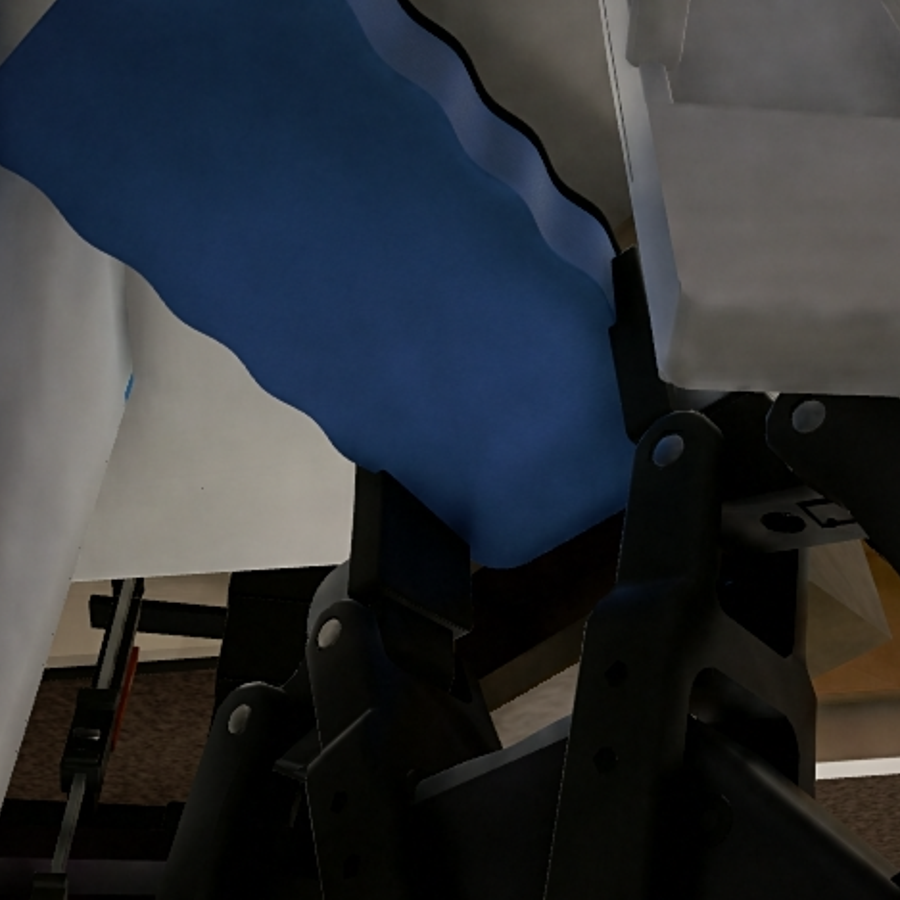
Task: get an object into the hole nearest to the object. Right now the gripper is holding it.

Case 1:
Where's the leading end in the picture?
(613, 476)

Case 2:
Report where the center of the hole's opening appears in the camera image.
(556, 572)

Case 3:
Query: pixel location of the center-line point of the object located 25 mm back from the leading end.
(520, 385)

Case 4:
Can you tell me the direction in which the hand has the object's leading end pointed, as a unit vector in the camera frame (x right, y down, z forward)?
[0.62, 0.61, 0.48]

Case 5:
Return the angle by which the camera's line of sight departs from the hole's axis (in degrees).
54

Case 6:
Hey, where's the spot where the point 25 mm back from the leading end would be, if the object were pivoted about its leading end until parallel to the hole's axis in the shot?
(511, 406)

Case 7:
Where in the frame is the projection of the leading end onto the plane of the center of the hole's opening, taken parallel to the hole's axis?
(625, 484)

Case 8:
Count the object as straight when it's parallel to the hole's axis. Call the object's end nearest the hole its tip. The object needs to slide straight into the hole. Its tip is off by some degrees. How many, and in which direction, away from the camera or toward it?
5 degrees, toward the camera.

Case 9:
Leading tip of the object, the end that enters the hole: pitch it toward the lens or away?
Away

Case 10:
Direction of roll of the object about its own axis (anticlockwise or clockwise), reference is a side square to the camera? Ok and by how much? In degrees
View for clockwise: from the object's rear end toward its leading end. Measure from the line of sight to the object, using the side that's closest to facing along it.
28° clockwise

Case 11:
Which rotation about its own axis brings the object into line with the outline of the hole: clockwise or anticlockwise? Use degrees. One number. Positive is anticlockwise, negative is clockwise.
0

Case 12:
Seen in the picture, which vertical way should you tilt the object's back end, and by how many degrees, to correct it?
Down, 9°

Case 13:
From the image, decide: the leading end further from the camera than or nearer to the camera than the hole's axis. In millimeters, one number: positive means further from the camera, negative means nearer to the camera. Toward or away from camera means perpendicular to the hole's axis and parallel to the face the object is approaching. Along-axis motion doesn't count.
-4

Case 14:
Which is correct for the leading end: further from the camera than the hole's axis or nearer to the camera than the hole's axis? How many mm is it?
4 mm nearer

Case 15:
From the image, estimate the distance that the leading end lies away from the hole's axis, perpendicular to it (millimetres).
20
